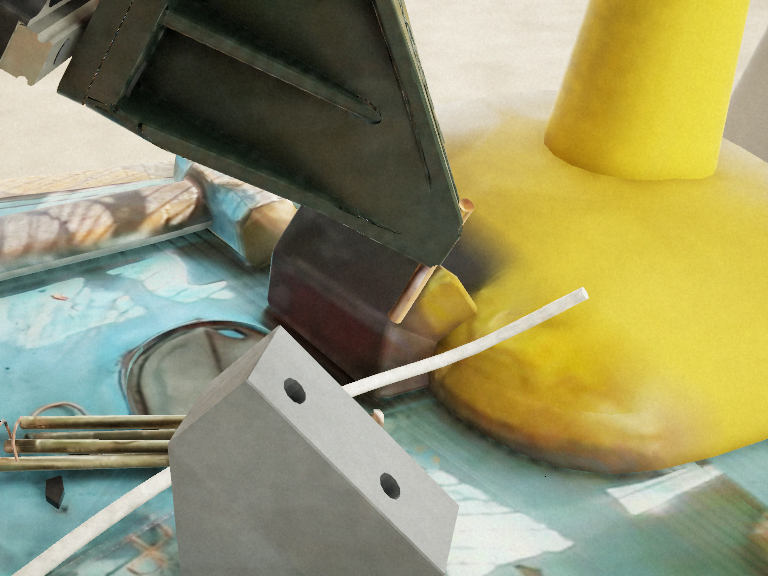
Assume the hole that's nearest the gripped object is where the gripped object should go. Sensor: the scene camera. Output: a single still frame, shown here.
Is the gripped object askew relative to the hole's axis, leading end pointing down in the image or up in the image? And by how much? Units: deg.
17 deg down

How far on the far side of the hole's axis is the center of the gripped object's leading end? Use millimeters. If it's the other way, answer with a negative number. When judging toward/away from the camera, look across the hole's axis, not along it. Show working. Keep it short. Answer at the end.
Leading end at (393, 318), hole at (294, 390)
Gap along the axis ≈ 28.3 mm
Pushed straight in, it lands at (310, 384)
Its miss has a component of 15.7 px farther from the camera
Scale that way ≈ 2.16 px/mm
Offset = 15.7 / 2.16 = 7.3 mm
Final answer: 7.3
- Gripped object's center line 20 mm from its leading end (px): (437, 250)
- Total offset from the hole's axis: 7.4 mm
